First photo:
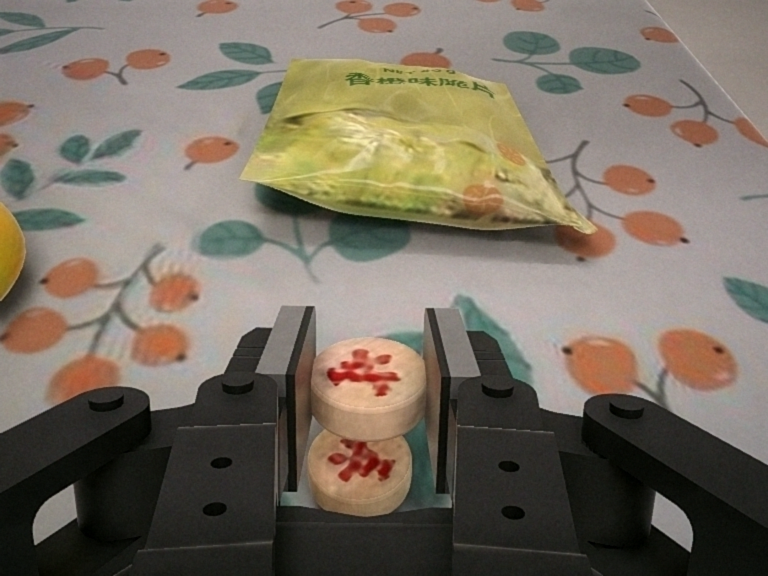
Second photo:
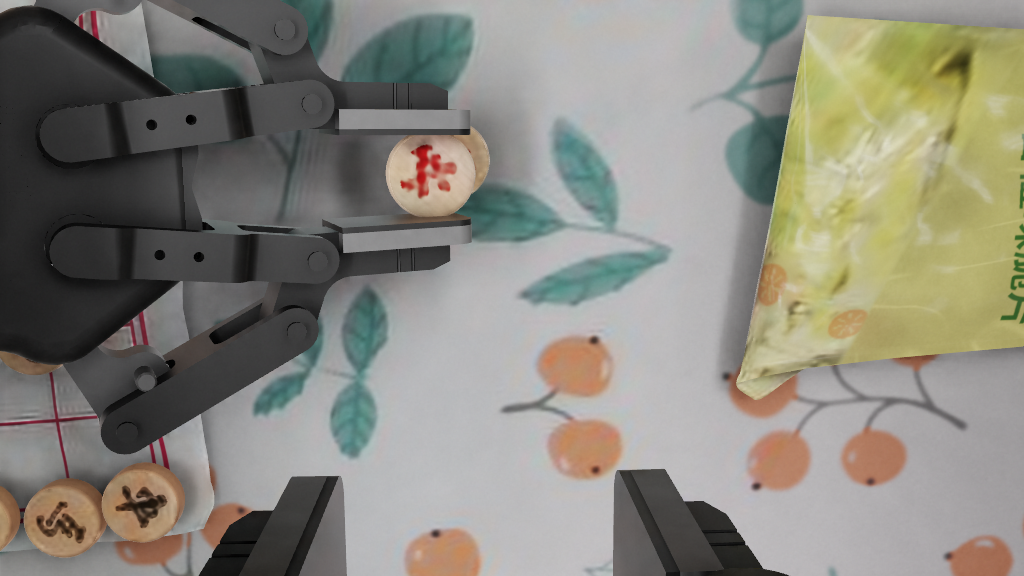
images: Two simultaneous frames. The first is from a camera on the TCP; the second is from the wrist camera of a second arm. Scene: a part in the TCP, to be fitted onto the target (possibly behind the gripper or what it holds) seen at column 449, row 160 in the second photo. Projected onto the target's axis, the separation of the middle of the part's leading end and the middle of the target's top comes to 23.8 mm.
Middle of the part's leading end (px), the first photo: [368, 405]
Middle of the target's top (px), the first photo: [359, 455]
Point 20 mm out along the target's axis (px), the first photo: [359, 397]
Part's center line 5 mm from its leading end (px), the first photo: [368, 386]
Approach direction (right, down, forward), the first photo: [-0.01, 0.77, 0.64]
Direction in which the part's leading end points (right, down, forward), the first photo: [-0.02, 0.86, 0.51]
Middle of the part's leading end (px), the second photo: [428, 173]
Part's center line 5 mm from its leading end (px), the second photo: [430, 174]
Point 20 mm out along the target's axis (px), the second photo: [448, 164]
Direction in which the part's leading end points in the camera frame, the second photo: [-0.19, -0.17, 0.97]
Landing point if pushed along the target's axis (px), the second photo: [431, 168]
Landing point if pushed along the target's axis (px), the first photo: [368, 474]

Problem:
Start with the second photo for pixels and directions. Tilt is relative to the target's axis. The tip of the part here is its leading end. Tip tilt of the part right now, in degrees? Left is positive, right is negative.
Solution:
+9.0°

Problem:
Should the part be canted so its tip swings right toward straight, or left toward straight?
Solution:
Right

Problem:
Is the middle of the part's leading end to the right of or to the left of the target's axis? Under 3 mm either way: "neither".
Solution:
Left

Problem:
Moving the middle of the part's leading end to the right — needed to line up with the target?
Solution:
Yes

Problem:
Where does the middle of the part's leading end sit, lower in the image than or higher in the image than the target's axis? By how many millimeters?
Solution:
2.2 mm lower

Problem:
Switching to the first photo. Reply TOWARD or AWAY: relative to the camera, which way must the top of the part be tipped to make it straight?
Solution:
TOWARD

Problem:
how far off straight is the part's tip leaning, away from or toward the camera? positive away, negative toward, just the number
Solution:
-9.0°

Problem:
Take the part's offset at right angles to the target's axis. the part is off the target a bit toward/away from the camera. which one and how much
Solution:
toward, 5.6 mm

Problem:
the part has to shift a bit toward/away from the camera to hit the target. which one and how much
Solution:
away, 5.6 mm
